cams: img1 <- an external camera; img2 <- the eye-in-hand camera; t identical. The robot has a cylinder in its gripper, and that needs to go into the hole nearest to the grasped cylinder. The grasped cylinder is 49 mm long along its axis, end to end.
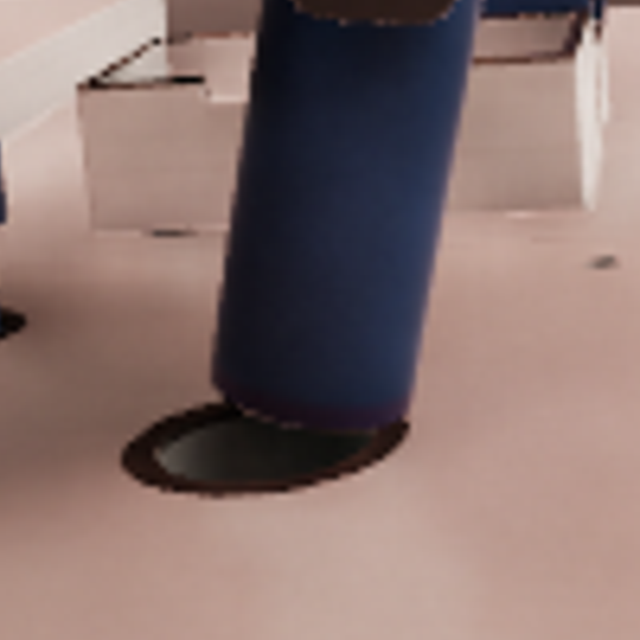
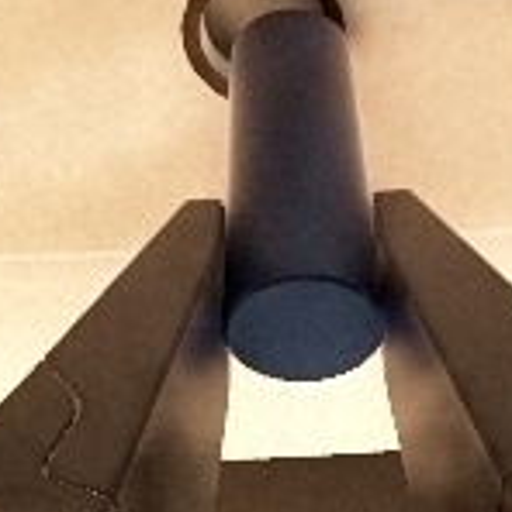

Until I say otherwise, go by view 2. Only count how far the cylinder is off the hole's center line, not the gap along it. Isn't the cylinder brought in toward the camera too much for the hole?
No

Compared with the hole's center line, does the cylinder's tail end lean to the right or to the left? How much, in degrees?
0 degrees

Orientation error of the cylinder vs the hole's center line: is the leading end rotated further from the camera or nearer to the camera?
Nearer

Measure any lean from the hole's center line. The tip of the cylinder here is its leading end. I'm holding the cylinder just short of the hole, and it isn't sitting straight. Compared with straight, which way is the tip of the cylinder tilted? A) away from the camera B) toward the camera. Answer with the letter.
B
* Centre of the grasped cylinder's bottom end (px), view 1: (310, 392)
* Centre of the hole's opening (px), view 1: (265, 440)
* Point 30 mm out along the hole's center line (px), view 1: (220, 54)
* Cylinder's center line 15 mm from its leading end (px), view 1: (338, 209)
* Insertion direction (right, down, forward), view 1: [0.08, 0.97, 0.23]
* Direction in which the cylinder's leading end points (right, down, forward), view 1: [-0.17, 0.95, 0.26]
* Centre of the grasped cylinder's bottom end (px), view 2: (291, 58)
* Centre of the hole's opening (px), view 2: (263, 32)
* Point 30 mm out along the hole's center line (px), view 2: (261, 115)
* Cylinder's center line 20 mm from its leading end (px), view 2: (295, 151)
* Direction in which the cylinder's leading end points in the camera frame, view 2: [-0.02, -0.54, 0.84]
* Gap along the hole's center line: 2 mm
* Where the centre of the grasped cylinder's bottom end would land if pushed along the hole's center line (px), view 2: (290, 52)
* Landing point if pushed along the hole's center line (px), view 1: (313, 422)

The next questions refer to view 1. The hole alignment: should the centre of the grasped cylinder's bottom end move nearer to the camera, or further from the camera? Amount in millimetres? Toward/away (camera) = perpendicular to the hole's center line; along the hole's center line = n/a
3 mm nearer
